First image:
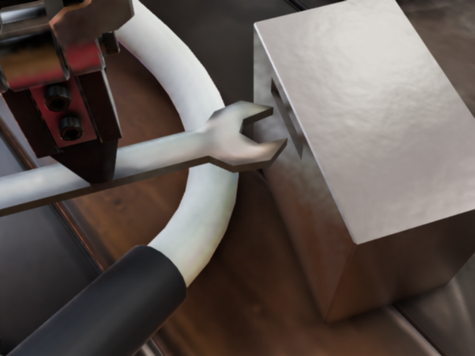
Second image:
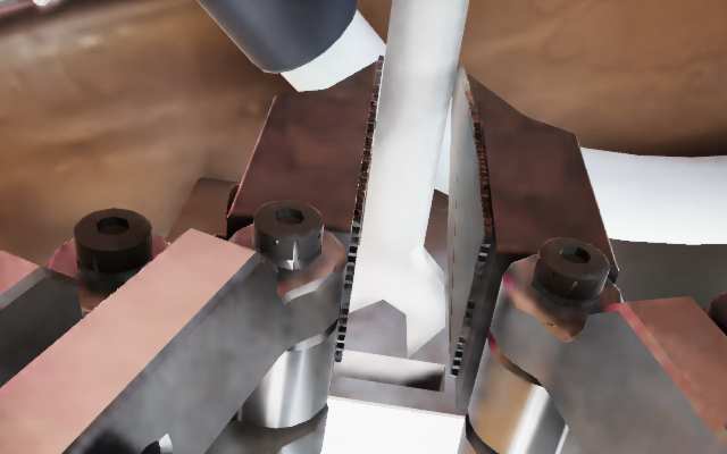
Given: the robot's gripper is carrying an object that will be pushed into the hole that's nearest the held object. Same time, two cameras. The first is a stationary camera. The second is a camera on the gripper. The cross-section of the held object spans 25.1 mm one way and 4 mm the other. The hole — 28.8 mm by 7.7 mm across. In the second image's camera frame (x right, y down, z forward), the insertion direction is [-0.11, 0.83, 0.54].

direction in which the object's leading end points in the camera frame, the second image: [-0.12, 0.82, 0.56]
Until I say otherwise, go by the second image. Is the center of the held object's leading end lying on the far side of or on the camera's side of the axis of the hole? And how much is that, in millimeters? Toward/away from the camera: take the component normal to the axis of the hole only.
far side, 4.0 mm
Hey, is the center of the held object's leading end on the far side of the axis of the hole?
yes
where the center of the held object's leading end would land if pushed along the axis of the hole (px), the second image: [372, 353]
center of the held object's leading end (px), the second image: [373, 347]
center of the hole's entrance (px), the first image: [286, 117]
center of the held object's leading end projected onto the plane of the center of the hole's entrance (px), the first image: [285, 125]
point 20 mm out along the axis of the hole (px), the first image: [225, 133]
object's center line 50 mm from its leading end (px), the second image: [413, 120]
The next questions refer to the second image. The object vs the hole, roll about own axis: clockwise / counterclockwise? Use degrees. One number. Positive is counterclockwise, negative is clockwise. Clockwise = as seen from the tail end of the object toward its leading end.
0.9
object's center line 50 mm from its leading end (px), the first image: [126, 164]
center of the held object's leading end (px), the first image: [280, 126]
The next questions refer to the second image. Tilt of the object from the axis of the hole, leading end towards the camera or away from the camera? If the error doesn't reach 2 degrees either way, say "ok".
ok
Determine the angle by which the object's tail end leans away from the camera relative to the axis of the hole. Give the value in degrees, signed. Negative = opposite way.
-1.4
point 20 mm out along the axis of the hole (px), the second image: [384, 284]
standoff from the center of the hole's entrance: 1.6 mm
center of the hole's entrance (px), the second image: [370, 367]
